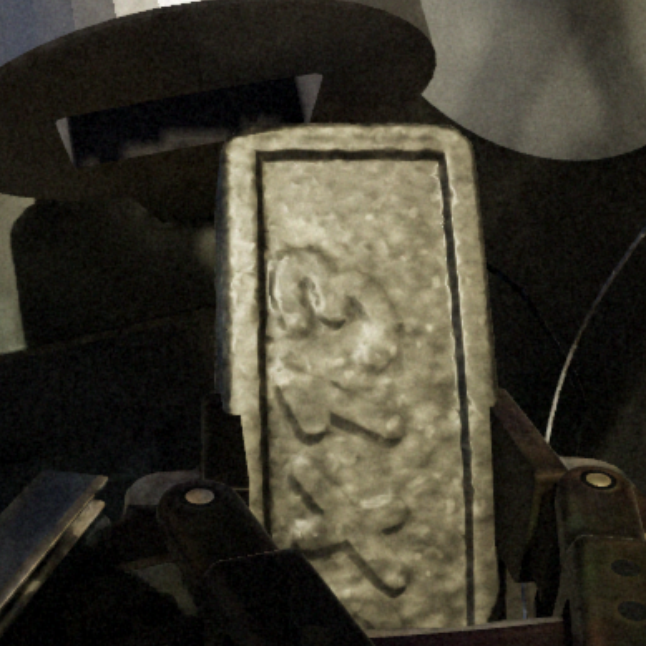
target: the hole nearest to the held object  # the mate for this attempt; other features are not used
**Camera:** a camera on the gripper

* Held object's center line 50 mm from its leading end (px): (352, 384)
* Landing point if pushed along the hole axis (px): (326, 94)
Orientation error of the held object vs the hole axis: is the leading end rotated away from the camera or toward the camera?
Away
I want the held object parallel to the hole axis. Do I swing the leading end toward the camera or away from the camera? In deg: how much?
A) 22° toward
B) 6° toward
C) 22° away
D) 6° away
B
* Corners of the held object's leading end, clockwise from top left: (235, 116), (458, 119), (424, 172), (230, 171)
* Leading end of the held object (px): (338, 145)
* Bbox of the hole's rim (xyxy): [50, 72, 324, 168]
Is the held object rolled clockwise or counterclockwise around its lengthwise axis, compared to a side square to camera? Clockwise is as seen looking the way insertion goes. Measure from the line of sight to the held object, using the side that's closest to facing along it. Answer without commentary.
Clockwise
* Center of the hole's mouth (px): (189, 122)
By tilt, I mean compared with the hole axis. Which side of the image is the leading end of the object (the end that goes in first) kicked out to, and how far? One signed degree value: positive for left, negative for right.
-9°
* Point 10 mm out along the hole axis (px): (198, 166)
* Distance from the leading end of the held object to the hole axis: 3.0 cm
